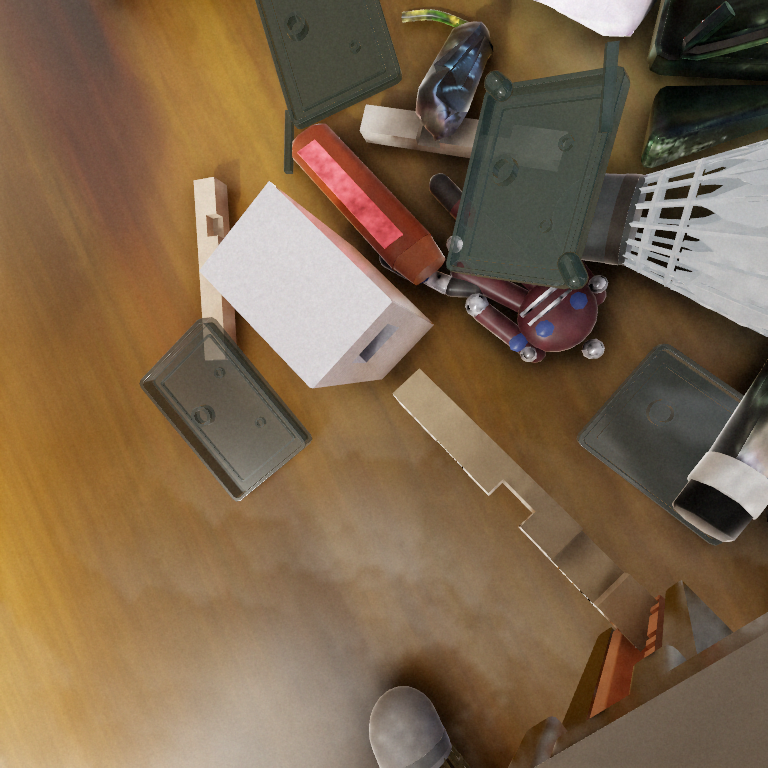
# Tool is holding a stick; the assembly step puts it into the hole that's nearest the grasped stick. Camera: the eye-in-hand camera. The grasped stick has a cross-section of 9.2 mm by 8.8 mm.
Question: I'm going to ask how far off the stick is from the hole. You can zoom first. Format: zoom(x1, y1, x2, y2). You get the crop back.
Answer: zoom(280, 320, 560, 600)
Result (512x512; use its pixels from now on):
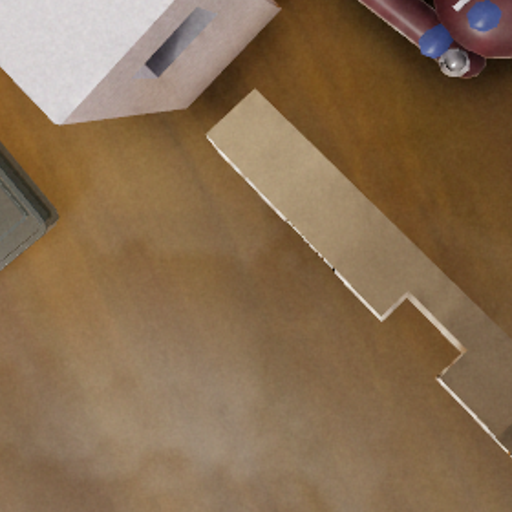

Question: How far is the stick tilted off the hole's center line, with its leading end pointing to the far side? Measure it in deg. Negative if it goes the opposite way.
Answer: 12.8

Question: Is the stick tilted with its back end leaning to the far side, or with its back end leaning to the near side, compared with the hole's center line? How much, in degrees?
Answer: near side, 12.8°

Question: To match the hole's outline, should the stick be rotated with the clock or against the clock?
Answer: against

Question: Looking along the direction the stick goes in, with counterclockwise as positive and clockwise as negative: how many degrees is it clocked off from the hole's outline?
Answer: -14.6°

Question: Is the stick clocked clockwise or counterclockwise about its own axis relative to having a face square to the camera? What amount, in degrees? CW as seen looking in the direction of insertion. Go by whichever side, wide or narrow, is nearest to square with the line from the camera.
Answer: clockwise, 4.6°

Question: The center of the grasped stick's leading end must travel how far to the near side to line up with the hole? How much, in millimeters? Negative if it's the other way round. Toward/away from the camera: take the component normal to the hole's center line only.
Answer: -6.1

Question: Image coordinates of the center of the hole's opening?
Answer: (176, 44)

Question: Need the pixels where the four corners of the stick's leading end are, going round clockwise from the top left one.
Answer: (205, 134), (254, 88), (263, 107), (217, 151)

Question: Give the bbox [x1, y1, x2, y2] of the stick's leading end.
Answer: [205, 88, 263, 151]

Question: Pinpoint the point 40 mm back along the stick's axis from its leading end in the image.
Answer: (452, 339)

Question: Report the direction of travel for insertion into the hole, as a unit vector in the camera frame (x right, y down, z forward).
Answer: [-0.69, -0.71, 0.15]

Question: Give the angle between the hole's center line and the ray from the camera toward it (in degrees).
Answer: 77.4°

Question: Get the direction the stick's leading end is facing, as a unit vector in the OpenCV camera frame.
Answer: [-0.65, -0.67, 0.36]

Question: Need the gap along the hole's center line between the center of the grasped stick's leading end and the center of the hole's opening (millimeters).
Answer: 15.1 mm

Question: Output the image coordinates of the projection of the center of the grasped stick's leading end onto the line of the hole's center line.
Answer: (247, 115)

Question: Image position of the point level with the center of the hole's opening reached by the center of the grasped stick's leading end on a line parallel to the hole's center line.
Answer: (161, 46)

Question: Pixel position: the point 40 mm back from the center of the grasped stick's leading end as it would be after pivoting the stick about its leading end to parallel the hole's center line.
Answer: (446, 332)

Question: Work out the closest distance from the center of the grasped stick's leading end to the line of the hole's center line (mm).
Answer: 6.3 mm
